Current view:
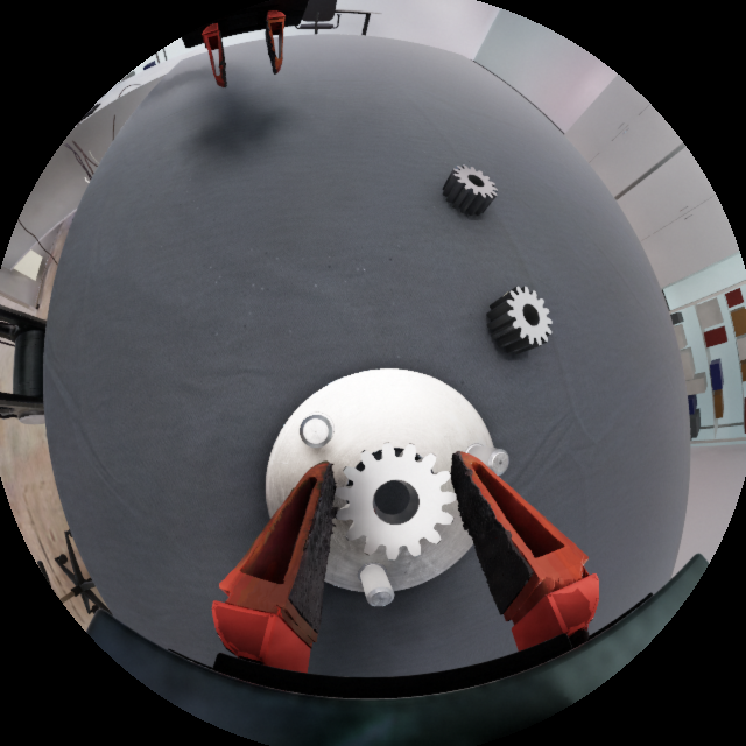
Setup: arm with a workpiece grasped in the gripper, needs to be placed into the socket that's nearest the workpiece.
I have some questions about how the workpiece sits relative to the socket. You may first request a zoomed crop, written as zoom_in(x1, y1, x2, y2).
zoom_in(280, 360, 480, 560)
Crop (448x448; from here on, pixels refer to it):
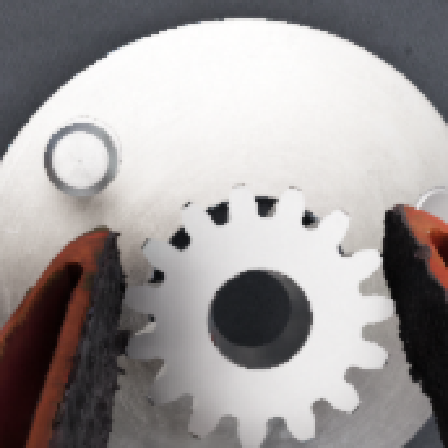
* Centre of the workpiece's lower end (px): (251, 308)
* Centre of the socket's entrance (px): (253, 298)
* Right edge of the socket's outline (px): (349, 289)
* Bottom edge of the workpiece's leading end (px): (251, 414)
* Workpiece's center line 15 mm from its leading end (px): (256, 314)
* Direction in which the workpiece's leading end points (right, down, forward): [0.02, 0.39, 0.92]
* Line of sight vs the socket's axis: 21.6°
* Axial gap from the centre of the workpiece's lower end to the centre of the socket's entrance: 30 mm
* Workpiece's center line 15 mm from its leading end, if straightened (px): (272, 333)
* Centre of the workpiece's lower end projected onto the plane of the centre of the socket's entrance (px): (220, 273)

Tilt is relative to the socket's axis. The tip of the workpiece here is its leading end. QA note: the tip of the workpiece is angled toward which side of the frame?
Right

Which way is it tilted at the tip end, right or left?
right

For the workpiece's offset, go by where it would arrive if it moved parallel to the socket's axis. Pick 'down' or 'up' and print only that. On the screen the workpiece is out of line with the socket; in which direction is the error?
up

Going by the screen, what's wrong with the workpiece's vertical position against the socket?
It's high

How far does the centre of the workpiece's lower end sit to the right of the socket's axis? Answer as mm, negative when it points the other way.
-8

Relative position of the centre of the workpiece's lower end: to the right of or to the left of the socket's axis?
Left

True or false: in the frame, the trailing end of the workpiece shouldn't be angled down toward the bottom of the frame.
False

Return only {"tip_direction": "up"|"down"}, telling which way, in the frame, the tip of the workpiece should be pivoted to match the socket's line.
{"tip_direction": "up"}
